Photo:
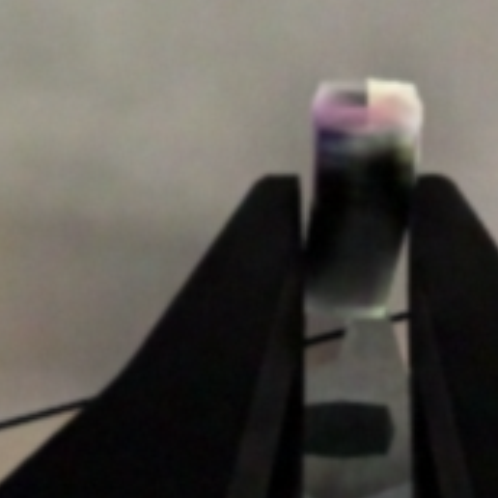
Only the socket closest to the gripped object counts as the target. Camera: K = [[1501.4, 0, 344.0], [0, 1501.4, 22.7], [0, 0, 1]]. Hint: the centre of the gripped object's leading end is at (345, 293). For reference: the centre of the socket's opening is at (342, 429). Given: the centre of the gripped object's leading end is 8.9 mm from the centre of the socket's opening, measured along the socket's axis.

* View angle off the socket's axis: 33°
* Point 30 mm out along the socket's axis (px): (341, 181)
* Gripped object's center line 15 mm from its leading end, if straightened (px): (344, 167)
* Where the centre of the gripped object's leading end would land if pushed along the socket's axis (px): (345, 358)
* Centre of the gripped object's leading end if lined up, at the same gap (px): (342, 364)

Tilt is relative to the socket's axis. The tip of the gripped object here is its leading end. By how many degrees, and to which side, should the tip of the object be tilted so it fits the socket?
3° to the right

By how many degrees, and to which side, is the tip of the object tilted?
3° to the left

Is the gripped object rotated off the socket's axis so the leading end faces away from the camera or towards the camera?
Away

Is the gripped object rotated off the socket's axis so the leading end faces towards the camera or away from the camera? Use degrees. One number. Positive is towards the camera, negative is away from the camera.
-9

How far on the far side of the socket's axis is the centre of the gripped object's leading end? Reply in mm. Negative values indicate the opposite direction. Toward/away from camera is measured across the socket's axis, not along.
7

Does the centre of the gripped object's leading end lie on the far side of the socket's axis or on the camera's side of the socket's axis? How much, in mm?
7 mm to the far side

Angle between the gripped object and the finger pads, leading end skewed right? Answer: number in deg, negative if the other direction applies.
-4
